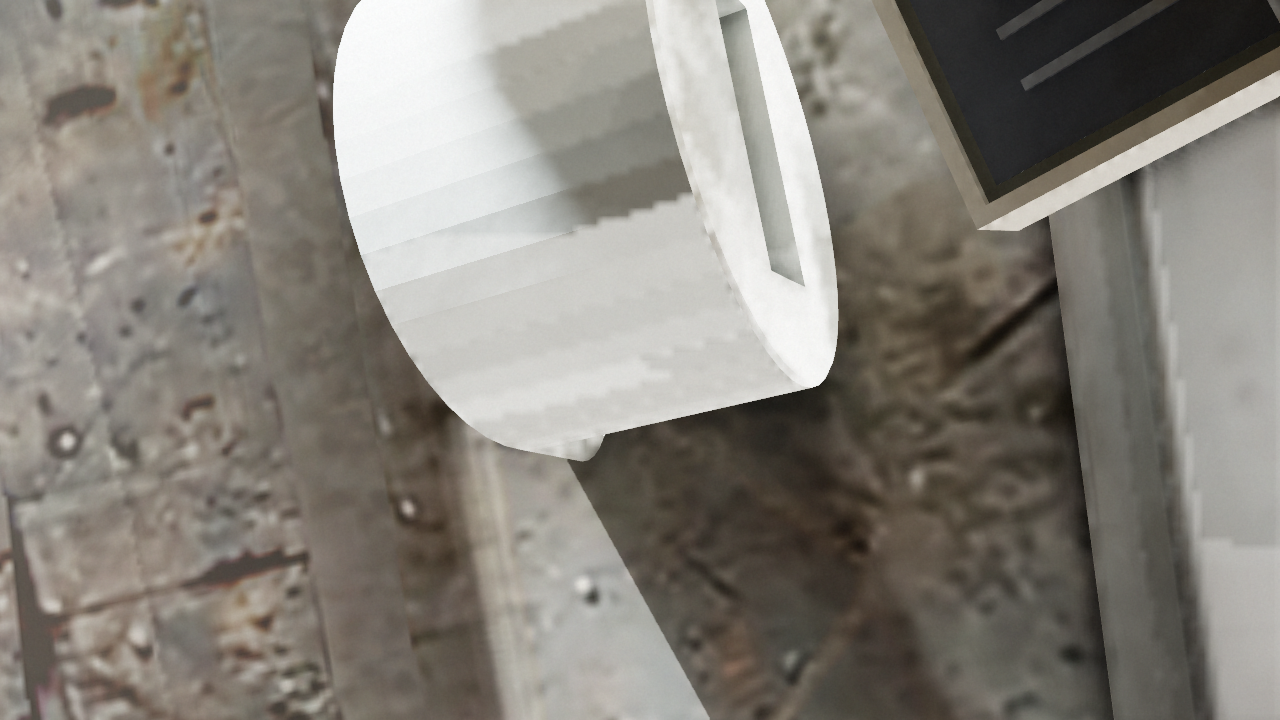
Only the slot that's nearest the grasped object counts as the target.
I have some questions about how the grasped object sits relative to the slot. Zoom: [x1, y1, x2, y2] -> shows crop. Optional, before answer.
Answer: [600, 0, 1210, 610]
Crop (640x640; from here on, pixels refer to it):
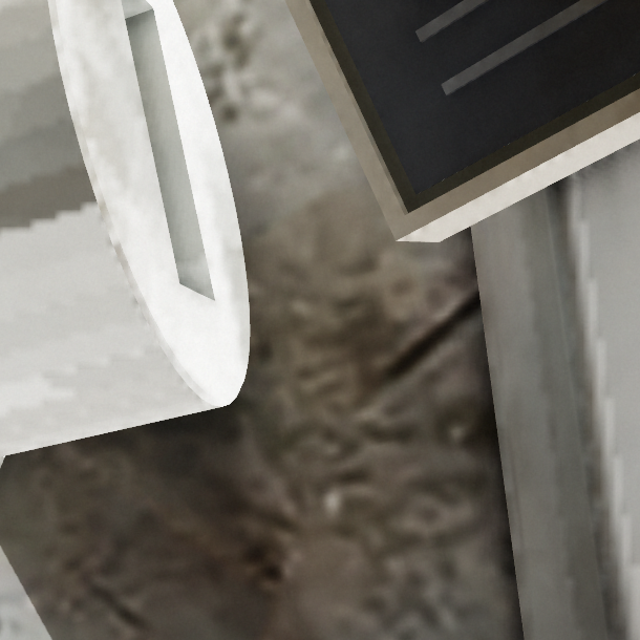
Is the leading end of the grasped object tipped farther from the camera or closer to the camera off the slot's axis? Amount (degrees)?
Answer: Farther, 14 degrees
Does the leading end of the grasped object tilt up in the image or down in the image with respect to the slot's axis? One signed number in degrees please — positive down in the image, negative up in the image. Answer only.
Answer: 15
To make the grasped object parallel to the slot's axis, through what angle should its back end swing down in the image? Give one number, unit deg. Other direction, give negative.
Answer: 15
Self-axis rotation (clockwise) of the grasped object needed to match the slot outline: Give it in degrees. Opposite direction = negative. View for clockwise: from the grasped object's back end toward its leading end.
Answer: 3
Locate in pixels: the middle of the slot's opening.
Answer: (165, 136)
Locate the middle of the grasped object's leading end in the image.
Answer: (351, 98)
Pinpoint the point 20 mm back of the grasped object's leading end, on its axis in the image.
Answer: (500, 5)
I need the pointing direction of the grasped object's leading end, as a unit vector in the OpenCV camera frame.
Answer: [-0.70, 0.39, 0.60]
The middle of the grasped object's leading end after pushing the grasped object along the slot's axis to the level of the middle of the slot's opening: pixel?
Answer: (171, 154)
